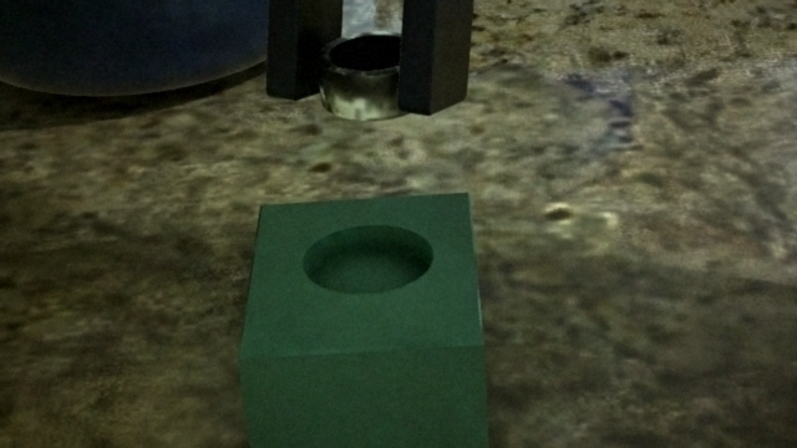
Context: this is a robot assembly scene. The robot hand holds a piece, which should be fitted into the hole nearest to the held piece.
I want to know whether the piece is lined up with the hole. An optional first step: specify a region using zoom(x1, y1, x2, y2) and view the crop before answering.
zoom(170, 0, 560, 390)
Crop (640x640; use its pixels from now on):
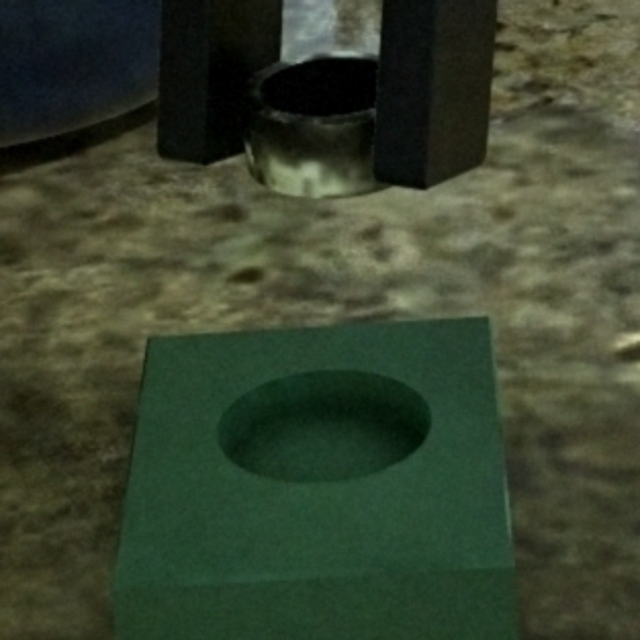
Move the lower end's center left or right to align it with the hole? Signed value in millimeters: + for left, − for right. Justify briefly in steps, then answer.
Lower end at (336, 161), hole at (324, 424)
Gap along the axis ≈ 36.7 mm
Pushed straight in, it lands at (355, 396)
Its miss has a component of 34.0 px right
Scale that way ≈ 7.16 px/mm
Offset = 34.0 / 7.16 = 4.7 mm
So: 4.7
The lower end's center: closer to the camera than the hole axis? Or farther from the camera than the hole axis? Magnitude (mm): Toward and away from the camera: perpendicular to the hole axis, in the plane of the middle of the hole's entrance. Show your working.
Lower end at (336, 161), hole at (324, 424)
Gap along the axis ≈ 36.7 mm
Pushed straight in, it lands at (355, 396)
Its miss has a component of 25.4 px farther from the camera
Scale that way ≈ 3.7 px/mm
Offset = 25.4 / 3.7 = 6.9 mm
So: 6.9 mm farther
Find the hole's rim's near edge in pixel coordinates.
(328, 482)
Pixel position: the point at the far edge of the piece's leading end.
(332, 124)
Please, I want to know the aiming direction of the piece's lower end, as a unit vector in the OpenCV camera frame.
[0.06, 0.87, 0.49]
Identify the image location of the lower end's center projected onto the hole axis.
(302, 186)
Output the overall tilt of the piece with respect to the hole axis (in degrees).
1
